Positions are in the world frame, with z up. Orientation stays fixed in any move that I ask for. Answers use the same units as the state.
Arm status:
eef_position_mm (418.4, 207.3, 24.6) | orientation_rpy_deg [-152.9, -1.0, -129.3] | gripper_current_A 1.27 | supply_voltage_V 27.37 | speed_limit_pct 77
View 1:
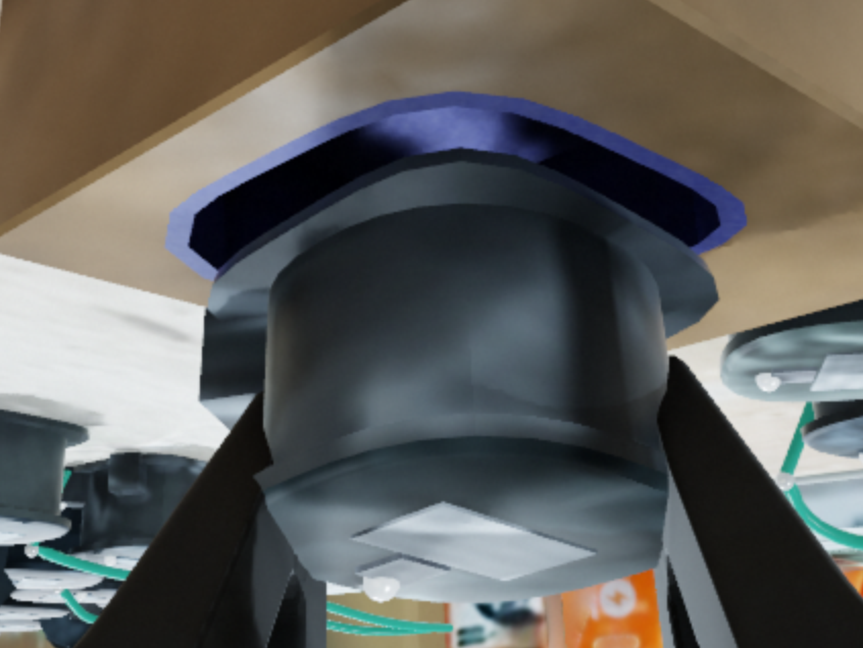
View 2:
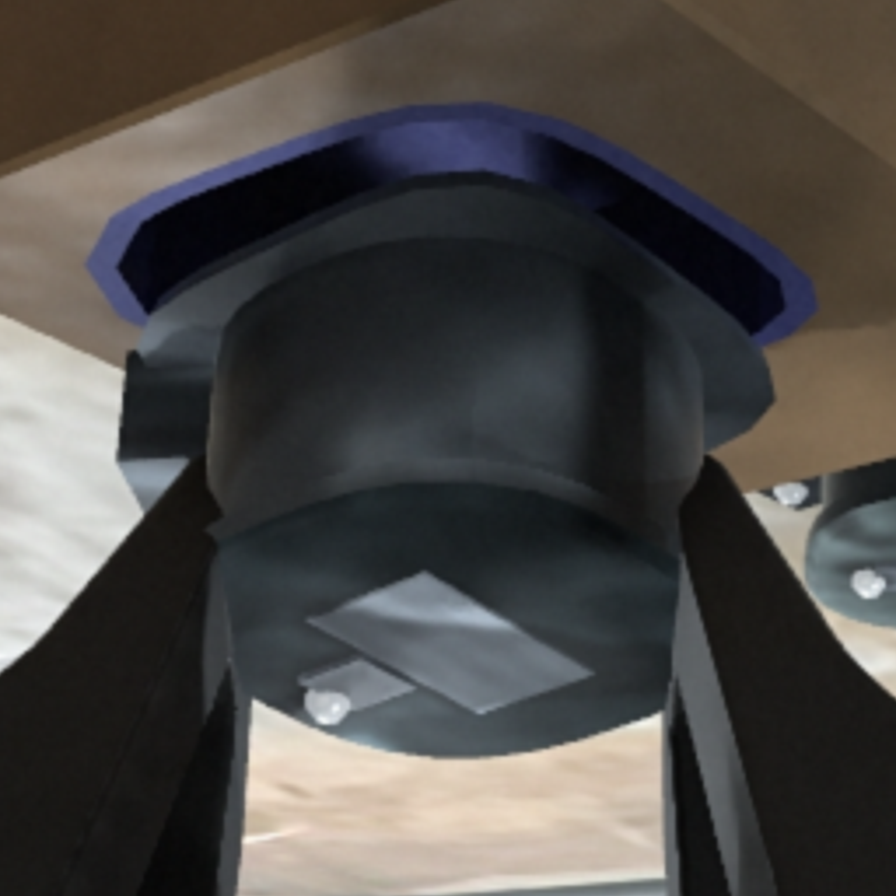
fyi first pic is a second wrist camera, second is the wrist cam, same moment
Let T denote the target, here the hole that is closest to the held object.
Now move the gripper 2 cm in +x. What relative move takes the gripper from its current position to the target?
(20.0, 0.0, 0.0)

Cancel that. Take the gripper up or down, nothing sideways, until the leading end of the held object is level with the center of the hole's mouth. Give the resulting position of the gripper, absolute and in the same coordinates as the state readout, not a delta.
(418.4, 207.3, 20.7)
